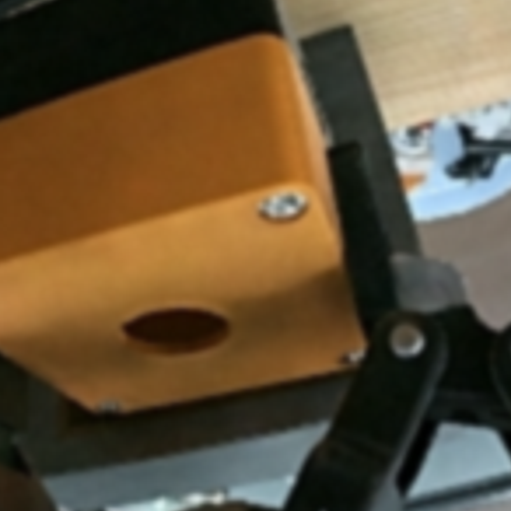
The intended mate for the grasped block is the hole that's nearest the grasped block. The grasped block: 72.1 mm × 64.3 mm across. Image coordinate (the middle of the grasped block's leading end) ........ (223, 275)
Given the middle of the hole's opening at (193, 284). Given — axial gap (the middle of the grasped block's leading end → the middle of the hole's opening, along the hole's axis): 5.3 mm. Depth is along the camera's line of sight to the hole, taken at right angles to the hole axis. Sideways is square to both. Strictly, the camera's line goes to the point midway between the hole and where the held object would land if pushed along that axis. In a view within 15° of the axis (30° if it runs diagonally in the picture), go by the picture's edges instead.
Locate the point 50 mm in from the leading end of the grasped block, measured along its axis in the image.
(145, 168)
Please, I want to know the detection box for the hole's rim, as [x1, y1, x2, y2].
[66, 149, 353, 429]
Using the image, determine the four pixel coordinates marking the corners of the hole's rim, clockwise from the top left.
(74, 223), (310, 149), (353, 365), (66, 429)
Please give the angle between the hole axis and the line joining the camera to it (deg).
38°
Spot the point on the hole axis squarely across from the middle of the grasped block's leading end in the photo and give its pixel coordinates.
(185, 274)
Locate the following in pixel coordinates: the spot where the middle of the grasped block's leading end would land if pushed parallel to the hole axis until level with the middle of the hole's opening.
(230, 285)
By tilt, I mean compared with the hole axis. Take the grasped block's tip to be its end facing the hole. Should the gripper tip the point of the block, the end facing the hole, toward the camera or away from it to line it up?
Toward the camera
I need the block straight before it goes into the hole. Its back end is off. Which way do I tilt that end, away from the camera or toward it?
Away from the camera.
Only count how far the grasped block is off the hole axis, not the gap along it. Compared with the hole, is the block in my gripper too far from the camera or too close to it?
It's too close to the camera.
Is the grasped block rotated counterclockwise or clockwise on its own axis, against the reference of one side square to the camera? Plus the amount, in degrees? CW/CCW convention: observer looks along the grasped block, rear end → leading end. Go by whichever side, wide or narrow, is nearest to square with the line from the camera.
clockwise, 26°
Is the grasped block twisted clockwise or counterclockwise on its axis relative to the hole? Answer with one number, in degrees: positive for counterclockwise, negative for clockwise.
-1
